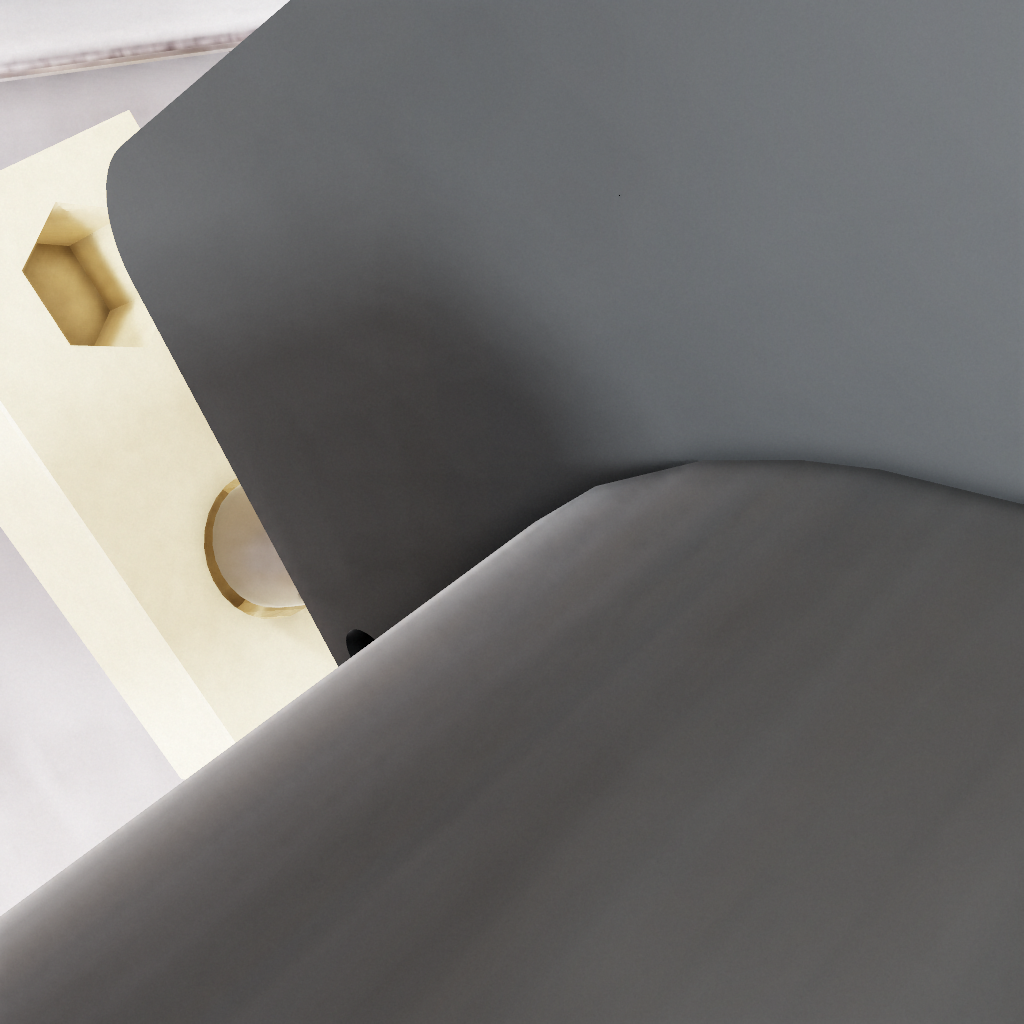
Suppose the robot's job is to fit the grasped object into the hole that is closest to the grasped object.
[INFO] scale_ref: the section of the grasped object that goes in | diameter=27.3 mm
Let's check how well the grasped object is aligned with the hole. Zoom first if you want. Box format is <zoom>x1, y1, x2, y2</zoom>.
<zoom>130, 440, 370, 680</zoom>
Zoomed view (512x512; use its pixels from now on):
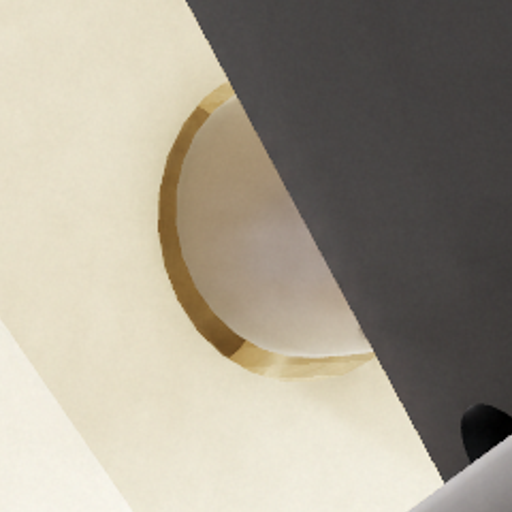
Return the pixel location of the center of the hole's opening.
(301, 221)
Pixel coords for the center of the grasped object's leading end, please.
(293, 219)
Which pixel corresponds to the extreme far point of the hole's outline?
(432, 205)
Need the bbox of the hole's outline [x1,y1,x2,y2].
[158, 63, 432, 381]
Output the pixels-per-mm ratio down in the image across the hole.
10.5
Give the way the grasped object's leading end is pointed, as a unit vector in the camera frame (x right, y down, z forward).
[-0.67, 0.14, 0.73]
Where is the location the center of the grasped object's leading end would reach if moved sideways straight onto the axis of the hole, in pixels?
(310, 220)
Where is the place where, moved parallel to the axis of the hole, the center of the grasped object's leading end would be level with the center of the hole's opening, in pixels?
(285, 220)
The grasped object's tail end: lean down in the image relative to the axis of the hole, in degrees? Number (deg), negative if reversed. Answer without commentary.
-3
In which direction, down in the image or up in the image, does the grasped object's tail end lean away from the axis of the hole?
Up
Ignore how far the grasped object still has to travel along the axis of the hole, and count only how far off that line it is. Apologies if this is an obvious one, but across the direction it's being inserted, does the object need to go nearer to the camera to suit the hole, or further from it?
further
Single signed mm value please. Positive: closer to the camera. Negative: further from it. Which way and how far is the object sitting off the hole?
1.8
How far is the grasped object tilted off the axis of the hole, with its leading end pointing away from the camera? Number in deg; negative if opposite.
1
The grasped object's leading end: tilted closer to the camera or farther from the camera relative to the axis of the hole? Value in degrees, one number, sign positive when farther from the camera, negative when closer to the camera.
1
